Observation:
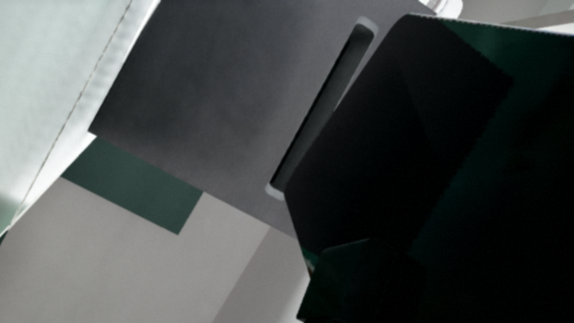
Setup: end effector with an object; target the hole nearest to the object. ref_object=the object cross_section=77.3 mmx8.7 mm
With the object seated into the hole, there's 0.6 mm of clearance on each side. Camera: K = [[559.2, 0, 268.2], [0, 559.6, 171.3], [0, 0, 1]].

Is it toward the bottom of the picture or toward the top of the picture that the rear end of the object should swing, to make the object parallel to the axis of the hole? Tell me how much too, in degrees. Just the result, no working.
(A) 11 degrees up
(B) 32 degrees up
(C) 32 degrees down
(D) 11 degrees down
A

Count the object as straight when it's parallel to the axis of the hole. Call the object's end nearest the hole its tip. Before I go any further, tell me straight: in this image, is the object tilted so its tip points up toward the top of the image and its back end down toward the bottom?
Yes

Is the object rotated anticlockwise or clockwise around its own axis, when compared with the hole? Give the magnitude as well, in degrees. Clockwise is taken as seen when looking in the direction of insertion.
2 degrees clockwise

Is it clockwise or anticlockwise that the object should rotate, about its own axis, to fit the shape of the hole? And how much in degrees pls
2 degrees anticlockwise

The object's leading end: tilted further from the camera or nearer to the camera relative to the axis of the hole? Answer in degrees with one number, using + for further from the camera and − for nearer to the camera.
7

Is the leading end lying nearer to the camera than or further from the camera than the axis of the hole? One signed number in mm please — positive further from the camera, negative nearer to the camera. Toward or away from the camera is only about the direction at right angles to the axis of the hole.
-2

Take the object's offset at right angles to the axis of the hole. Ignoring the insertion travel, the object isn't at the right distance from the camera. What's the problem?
It's too close to the camera.

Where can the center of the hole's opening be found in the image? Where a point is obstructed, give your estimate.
(322, 108)

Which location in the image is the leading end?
(347, 109)

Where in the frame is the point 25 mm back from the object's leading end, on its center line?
(364, 125)

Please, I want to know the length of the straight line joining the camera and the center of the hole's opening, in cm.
23.9 cm

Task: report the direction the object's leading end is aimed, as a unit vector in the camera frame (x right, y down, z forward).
[-0.09, -0.31, 0.95]

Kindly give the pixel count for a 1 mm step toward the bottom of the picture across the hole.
2.4

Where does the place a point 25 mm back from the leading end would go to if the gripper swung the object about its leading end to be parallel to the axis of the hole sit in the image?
(376, 111)

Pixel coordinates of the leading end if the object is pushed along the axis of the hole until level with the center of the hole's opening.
(317, 107)

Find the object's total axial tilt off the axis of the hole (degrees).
13
